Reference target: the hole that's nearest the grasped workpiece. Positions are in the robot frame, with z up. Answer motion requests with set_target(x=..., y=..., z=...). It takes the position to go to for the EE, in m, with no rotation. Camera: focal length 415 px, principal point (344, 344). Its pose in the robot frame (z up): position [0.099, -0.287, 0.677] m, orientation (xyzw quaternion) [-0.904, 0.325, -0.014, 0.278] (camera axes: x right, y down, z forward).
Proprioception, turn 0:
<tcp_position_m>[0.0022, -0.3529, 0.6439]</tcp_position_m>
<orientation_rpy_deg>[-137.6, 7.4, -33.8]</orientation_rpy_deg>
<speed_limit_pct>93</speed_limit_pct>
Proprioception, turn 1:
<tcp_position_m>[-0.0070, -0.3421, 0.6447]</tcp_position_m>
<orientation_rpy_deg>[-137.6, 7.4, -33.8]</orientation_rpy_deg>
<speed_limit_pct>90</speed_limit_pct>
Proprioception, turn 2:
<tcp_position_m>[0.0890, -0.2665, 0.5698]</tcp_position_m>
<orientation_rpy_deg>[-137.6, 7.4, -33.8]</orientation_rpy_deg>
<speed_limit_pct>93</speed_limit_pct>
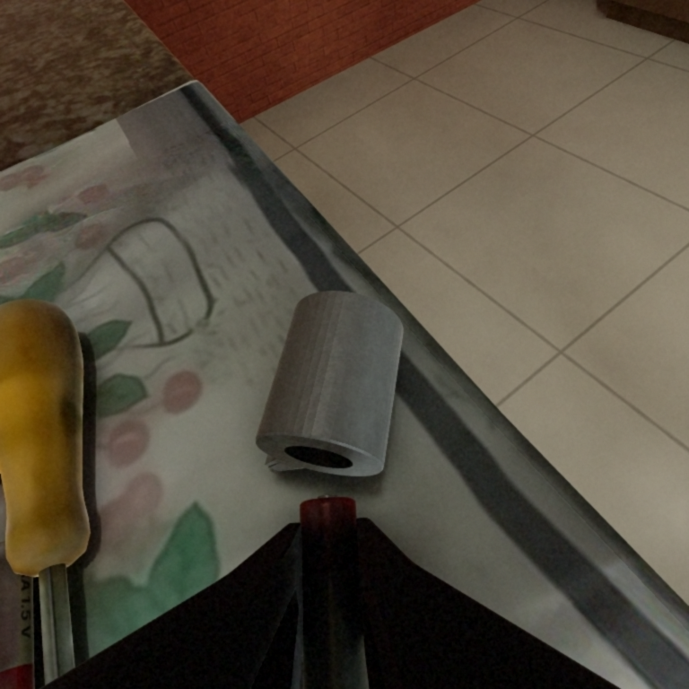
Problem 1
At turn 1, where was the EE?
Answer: [-0.0070, -0.3421, 0.6447]
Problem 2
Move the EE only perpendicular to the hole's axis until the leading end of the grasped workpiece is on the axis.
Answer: set_target(x=0.0866, y=-0.2638, z=0.5726)
